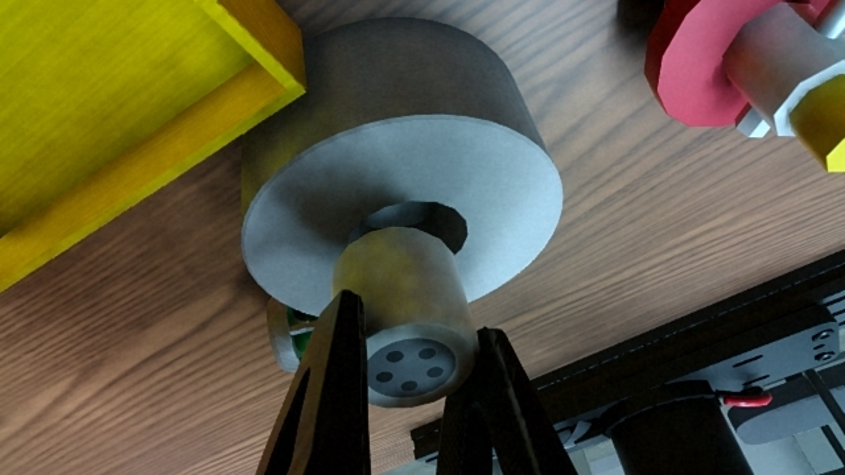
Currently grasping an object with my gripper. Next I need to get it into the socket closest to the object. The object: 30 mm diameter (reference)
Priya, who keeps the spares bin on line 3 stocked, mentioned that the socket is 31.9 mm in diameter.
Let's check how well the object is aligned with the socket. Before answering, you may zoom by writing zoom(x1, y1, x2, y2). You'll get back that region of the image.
zoom(270, 110, 580, 420)
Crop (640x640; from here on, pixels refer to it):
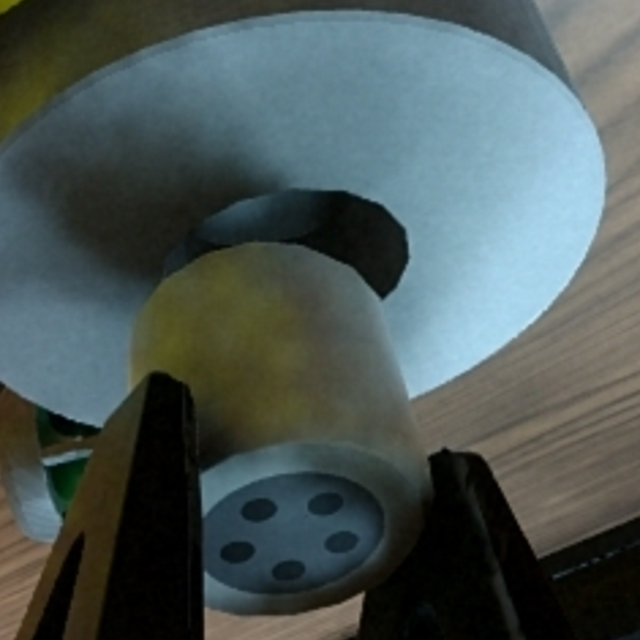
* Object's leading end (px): (256, 332)
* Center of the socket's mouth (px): (286, 273)
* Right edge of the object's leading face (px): (377, 308)
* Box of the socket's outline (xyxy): [159, 188, 410, 345]
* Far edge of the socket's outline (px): (299, 342)
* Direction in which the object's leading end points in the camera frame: [-0.15, -0.63, 0.77]
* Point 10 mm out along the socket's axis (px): (301, 337)
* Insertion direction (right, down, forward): [-0.19, -0.78, 0.60]
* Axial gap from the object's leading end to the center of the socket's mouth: 11.0 mm
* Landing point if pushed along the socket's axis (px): (242, 260)
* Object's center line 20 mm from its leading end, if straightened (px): (285, 483)
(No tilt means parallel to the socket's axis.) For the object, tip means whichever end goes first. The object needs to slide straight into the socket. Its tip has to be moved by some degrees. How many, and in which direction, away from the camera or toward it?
13.2 degrees, toward the camera.
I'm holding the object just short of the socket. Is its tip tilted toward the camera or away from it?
Away from the camera.
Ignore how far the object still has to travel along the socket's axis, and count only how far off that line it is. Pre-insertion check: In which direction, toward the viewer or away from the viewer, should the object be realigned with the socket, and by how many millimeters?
Away from the viewer, 4.6 mm
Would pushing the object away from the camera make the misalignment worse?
No
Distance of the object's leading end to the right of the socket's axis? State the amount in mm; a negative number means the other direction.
-5.2
